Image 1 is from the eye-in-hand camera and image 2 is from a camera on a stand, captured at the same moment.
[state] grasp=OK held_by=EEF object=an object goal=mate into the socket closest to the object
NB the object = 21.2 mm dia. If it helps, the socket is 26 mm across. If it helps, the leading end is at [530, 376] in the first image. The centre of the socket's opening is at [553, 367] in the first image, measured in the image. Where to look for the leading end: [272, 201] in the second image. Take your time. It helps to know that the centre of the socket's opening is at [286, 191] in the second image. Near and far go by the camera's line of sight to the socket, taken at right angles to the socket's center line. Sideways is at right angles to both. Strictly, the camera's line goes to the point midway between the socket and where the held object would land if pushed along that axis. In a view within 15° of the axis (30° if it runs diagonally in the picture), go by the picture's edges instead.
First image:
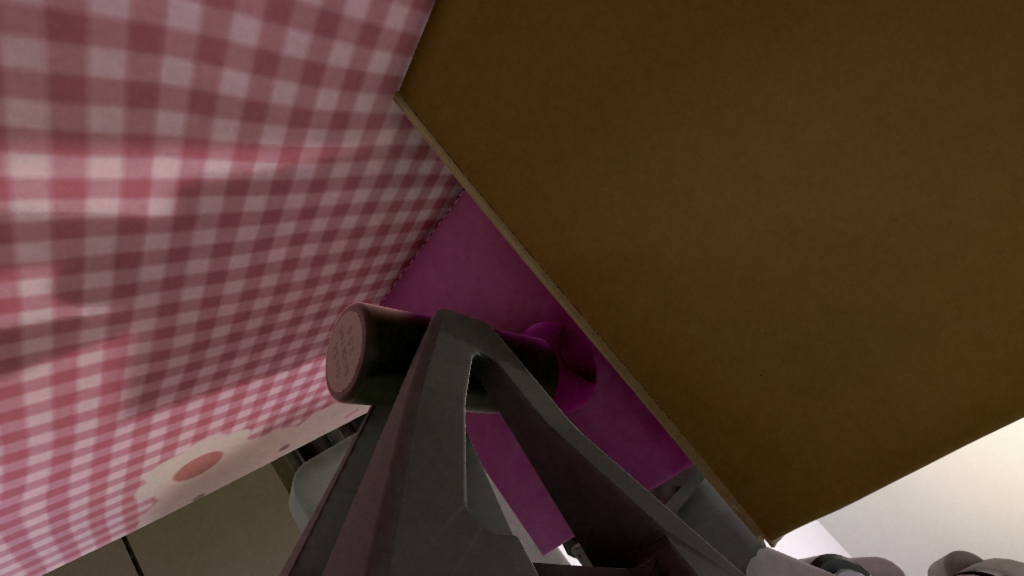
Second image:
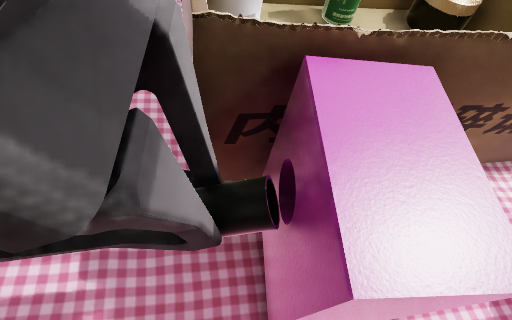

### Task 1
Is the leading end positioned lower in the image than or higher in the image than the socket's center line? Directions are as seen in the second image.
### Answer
Lower
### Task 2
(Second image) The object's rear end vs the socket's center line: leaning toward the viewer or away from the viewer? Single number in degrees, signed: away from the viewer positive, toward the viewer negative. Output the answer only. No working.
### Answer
24
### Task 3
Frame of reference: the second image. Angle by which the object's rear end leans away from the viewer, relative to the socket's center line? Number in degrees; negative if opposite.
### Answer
24
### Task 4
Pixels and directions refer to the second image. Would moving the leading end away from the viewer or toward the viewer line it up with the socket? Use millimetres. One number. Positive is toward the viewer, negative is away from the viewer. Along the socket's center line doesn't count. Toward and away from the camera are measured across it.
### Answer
0
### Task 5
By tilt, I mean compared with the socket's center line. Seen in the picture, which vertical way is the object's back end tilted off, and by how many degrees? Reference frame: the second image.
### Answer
Down, 10°
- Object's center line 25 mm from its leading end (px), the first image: [455, 366]
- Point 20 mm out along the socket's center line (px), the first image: [513, 389]
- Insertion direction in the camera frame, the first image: [0.55, -0.14, 0.82]
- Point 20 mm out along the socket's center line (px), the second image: [235, 190]
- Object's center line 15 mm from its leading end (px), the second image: [236, 207]
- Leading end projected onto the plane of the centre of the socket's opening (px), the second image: [286, 202]
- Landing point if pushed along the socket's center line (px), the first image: [540, 370]
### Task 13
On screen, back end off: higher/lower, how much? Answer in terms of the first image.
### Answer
Higher, 25°
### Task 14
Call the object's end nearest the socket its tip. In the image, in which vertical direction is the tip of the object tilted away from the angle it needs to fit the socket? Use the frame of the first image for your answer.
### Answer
Down
